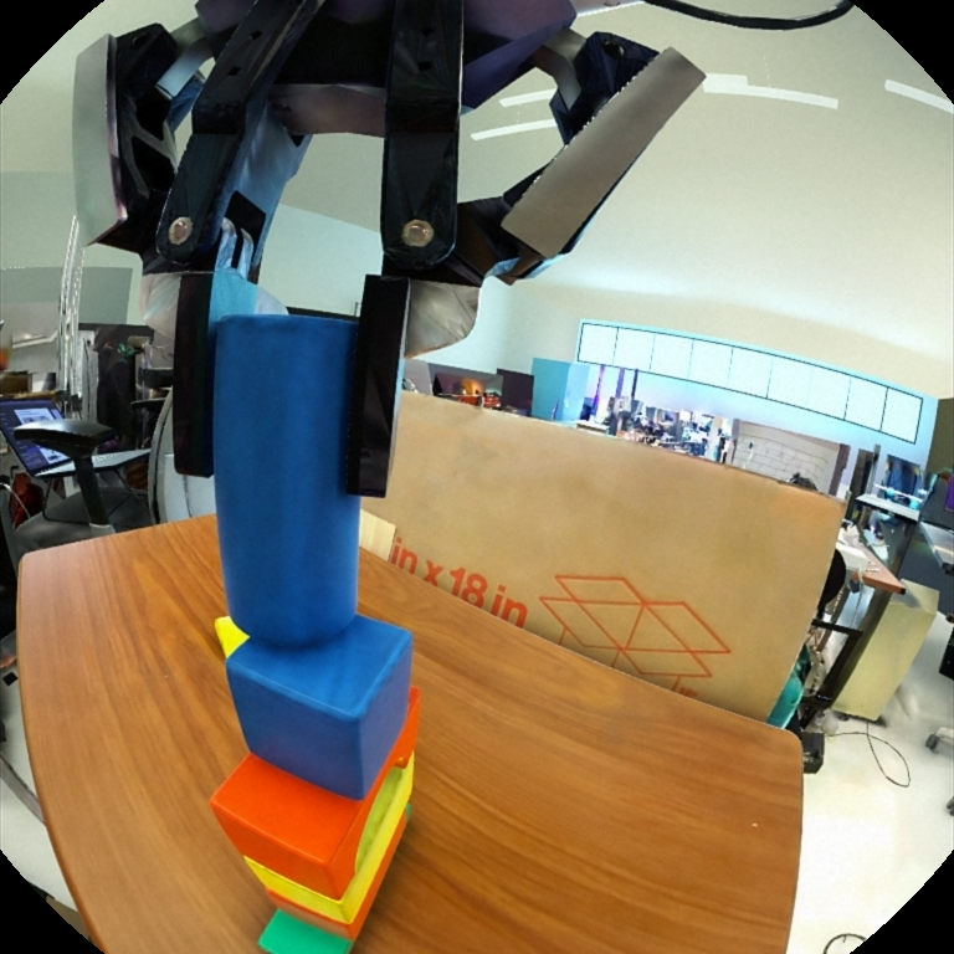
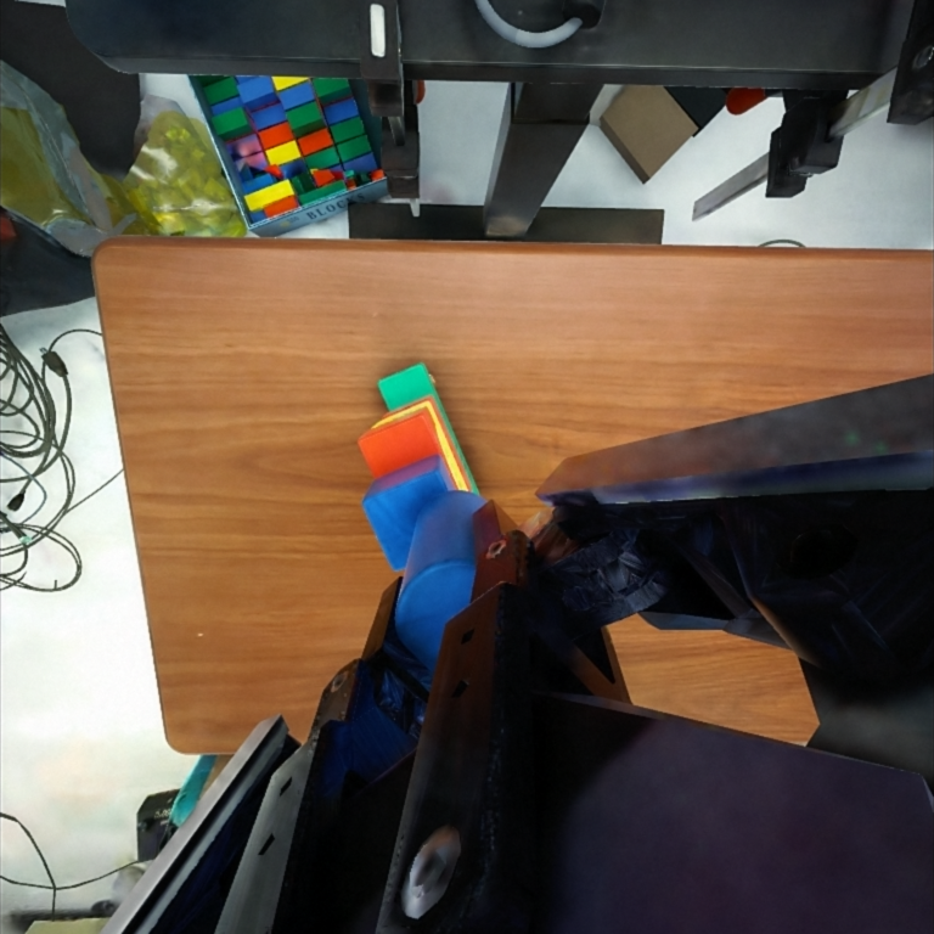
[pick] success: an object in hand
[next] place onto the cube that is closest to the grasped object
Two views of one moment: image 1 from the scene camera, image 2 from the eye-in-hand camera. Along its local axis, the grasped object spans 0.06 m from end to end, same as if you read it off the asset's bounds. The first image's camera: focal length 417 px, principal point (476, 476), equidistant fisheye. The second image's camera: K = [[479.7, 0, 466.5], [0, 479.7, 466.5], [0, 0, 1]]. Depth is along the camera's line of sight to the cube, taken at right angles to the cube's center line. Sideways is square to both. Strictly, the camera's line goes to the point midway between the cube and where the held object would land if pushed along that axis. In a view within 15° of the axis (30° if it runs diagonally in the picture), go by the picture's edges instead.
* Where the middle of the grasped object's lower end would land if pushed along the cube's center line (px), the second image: (458, 530)
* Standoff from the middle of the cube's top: 1 mm
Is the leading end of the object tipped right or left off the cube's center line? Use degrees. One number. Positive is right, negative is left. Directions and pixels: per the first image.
0
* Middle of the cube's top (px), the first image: (321, 645)
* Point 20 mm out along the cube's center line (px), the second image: (411, 544)
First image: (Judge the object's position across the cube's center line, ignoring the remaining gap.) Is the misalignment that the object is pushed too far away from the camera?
Yes
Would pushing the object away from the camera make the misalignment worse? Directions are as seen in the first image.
Yes
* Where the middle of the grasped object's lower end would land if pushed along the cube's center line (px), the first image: (292, 607)
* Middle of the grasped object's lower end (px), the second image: (458, 530)
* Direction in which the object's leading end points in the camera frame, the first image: [-0.14, 0.95, 0.28]
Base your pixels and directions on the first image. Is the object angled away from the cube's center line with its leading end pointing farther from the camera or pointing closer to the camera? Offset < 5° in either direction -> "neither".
neither
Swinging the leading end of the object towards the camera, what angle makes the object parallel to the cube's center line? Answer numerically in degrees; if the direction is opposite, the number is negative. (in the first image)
1
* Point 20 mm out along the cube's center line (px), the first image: (317, 557)
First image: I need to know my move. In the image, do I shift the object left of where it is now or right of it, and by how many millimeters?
Right of it, 6 mm
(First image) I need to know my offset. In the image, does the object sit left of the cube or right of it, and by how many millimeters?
Left of it, 6 mm
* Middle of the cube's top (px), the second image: (415, 522)
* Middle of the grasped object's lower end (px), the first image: (292, 604)
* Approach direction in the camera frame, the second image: [-0.04, -0.22, 0.97]
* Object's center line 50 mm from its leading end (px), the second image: (457, 599)
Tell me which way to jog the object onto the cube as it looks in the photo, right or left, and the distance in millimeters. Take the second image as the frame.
Left, 15 millimeters
